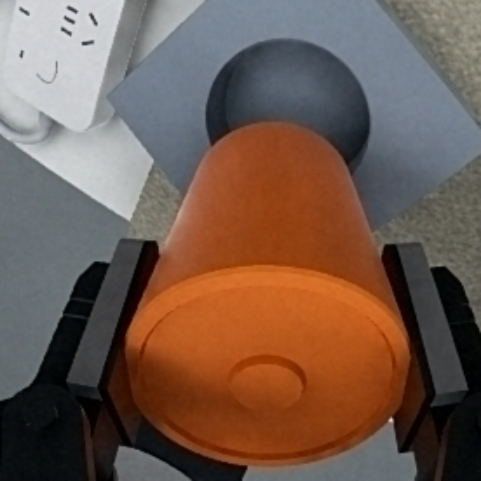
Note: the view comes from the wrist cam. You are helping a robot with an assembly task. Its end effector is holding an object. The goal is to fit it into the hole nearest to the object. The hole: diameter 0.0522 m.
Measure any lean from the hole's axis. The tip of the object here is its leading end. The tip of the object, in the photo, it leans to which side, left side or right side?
left

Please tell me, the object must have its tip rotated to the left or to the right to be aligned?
To the right.

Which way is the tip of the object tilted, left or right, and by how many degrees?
Left, 13 degrees

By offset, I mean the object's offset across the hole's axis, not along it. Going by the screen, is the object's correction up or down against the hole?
The correction is up on the screen.

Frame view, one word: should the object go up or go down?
up

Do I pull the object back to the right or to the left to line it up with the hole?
right

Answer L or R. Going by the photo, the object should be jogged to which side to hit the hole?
R
